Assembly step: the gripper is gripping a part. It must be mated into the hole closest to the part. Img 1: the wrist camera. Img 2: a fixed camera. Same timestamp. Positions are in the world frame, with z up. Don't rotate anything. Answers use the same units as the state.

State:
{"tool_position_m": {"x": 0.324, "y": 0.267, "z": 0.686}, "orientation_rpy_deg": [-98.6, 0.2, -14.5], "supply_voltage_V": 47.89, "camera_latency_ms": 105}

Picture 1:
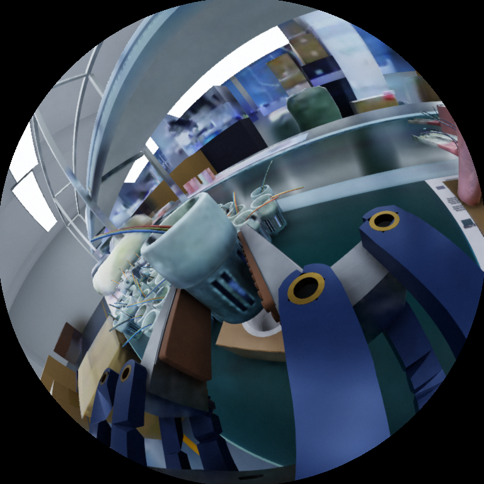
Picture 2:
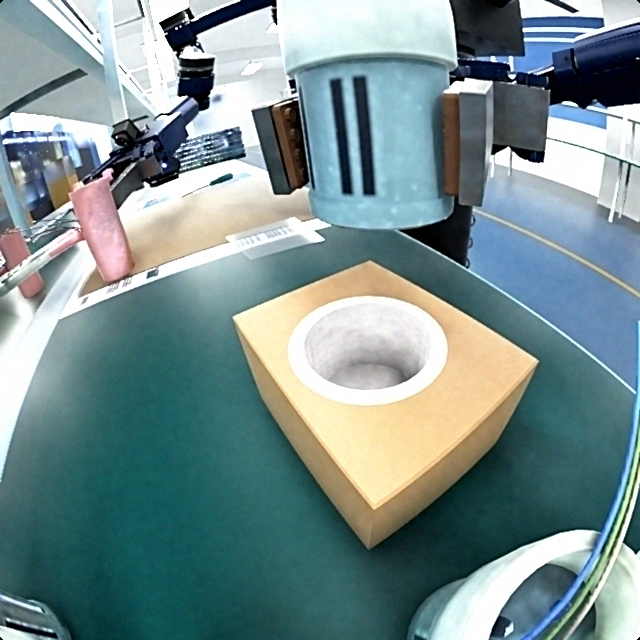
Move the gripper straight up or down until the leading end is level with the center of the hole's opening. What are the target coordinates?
{"x": 0.324, "y": 0.267, "z": 0.652}

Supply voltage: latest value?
47.89 V
